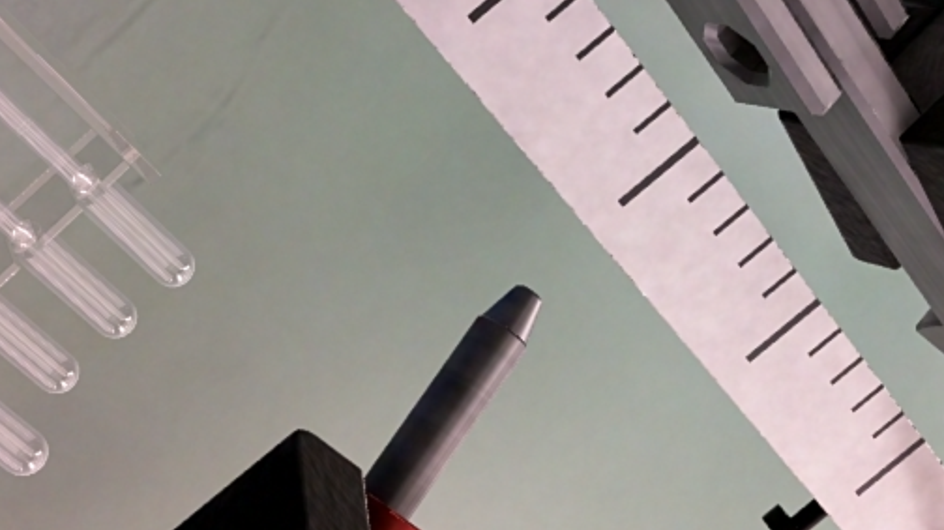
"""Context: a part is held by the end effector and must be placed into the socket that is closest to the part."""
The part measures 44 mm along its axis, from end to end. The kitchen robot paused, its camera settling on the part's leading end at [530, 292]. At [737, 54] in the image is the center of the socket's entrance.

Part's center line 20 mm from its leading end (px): [393, 488]
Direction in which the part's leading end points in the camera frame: [0.56, -0.80, 0.21]
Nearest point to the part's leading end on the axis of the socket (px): [543, 269]
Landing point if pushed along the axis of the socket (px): [713, 89]
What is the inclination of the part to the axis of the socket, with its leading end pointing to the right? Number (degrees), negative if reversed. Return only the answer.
-7
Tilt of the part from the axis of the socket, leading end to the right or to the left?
Left
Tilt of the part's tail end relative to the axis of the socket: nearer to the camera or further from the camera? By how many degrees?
Further, 2°
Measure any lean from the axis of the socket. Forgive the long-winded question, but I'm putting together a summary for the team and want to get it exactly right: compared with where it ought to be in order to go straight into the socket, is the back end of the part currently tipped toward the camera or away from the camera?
Away
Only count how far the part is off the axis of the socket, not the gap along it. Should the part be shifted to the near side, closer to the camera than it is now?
Yes
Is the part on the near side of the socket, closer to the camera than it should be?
No
